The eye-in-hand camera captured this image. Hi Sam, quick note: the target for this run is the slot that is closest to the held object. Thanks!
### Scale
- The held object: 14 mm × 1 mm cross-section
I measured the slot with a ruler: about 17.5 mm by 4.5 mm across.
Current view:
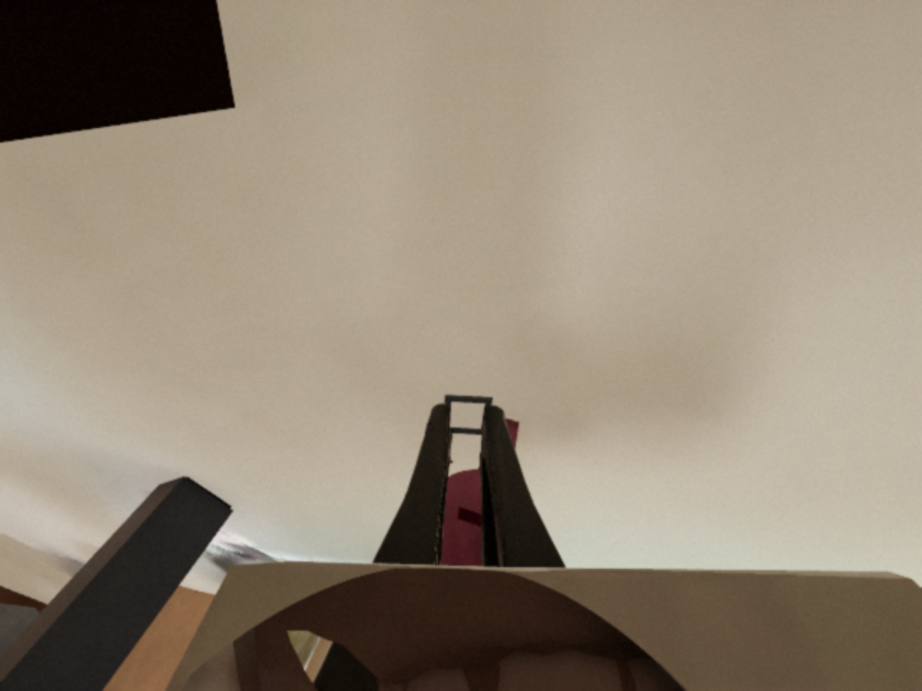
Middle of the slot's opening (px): [480, 520]
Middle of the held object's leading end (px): [465, 432]
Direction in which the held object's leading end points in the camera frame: [-0.05, 0.70, 0.71]
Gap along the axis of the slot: 35 mm
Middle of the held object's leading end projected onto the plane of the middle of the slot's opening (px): [459, 490]

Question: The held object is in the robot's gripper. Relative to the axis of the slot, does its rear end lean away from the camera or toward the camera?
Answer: Toward

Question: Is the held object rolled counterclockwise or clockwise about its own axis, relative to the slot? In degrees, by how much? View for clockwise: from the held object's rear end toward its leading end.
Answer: Counterclockwise, 16.7 deg

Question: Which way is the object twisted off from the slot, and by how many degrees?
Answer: Counterclockwise, 16.7°

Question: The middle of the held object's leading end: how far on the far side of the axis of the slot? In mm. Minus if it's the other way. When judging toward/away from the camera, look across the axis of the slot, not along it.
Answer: 10

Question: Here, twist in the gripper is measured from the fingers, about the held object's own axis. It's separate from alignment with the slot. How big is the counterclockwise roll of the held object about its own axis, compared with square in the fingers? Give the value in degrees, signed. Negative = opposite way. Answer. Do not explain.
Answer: -1.1
